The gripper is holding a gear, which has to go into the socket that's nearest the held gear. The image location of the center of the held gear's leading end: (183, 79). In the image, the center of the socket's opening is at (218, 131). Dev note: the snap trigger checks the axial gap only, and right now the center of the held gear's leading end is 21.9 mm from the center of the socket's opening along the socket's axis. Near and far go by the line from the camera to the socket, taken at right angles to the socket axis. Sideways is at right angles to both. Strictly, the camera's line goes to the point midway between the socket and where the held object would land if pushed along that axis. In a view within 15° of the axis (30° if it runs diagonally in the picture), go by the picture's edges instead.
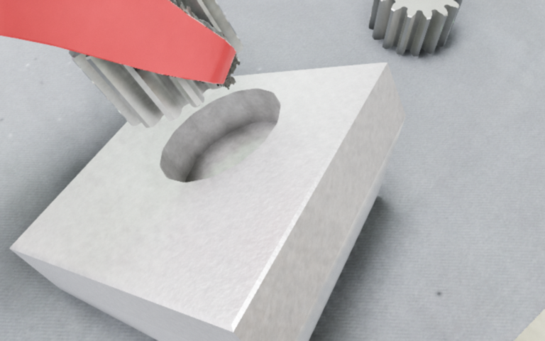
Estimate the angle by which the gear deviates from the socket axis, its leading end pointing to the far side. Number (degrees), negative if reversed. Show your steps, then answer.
Leading end at (183, 79)
10 mm back along its center line: (164, 53)
If it were straight, that would be at (165, 51)
The difference has a component of 0.4 px to the near side
At about 1.09 px/mm, that's 0.4 / 1.09 = 0.4 mm
Its back end leans asin(0.4 / 10) = 2° that way, so its leading end points to the far side
Answer: 2

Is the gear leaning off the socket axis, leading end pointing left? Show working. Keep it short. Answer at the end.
Leading end at (183, 79)
10 mm back along its center line: (164, 53)
If it were straight, that would be at (165, 51)
The difference has a component of 1.8 px left
At about 3.43 px/mm, that's 1.8 / 3.43 = 0.5 mm
Its back end leans asin(0.5 / 10) = 3° that way, so its leading end points right
Answer: No
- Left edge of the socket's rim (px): (160, 169)
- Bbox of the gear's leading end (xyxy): [126, 35, 244, 129]
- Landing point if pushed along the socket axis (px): (218, 132)
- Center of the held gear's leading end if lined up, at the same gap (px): (183, 78)
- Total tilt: 4°
